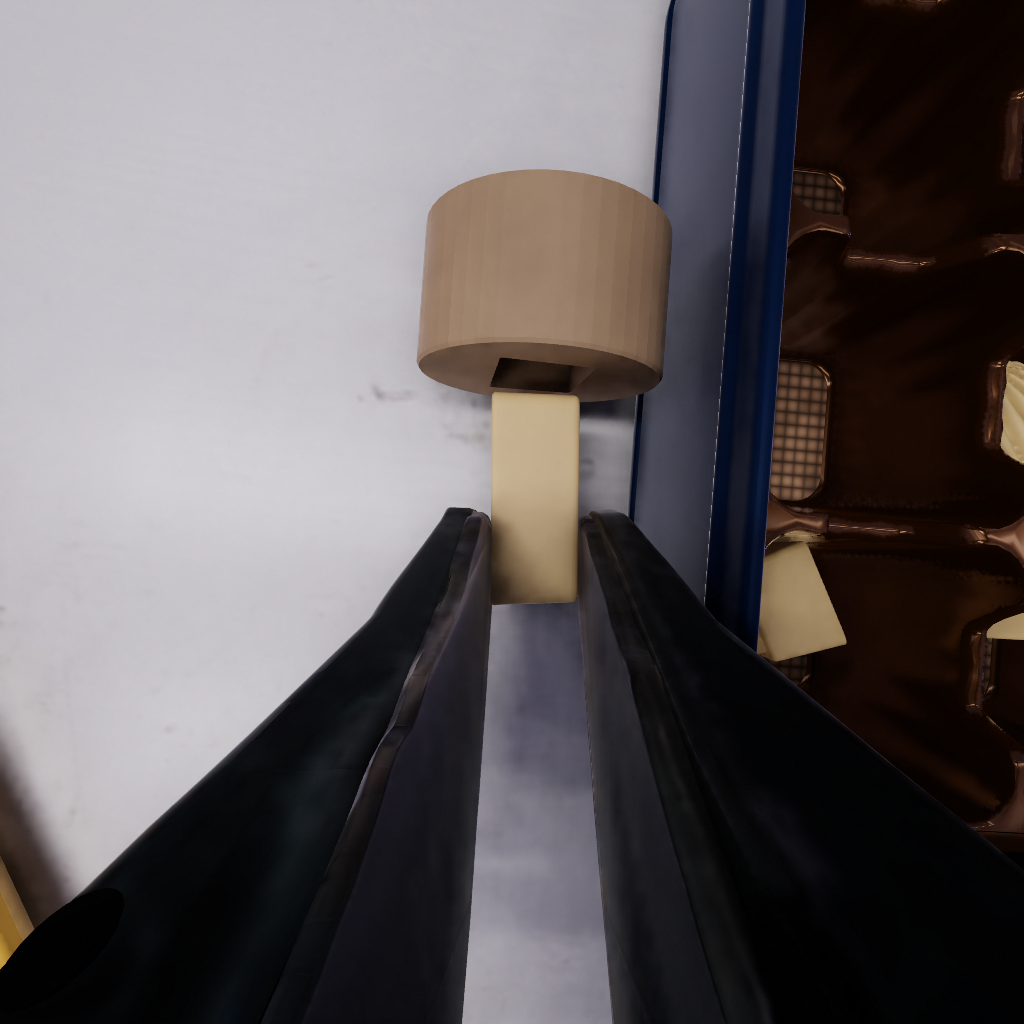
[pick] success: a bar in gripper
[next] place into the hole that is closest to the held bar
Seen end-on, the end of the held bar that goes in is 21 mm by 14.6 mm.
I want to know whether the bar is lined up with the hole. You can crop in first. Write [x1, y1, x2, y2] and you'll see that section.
[350, 280, 710, 640]
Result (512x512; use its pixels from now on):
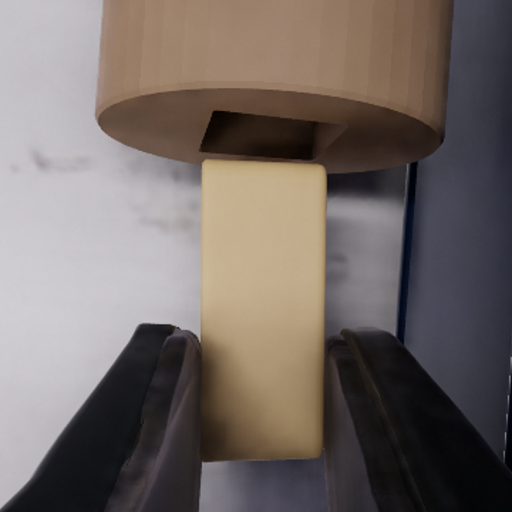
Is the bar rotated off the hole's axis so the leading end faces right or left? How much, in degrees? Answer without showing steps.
3.9 degrees left
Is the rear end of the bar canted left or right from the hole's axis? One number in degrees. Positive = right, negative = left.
3.9
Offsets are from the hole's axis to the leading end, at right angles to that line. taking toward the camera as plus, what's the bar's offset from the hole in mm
-3.9 mm
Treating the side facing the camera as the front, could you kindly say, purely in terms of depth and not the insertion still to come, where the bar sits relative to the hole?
Behind it
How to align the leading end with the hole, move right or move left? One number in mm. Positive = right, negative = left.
-0.1
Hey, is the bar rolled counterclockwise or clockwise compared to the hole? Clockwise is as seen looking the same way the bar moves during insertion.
counterclockwise
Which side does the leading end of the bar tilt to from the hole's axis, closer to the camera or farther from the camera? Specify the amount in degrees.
2.3 degrees closer
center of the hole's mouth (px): (267, 139)
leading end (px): (266, 170)
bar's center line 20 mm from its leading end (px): (265, 327)
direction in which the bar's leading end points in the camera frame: [0.00, -1.00, -0.03]
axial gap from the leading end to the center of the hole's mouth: 3.0 mm
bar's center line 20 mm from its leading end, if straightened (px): (255, 327)
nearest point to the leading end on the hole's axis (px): (265, 164)
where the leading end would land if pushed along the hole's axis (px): (267, 146)
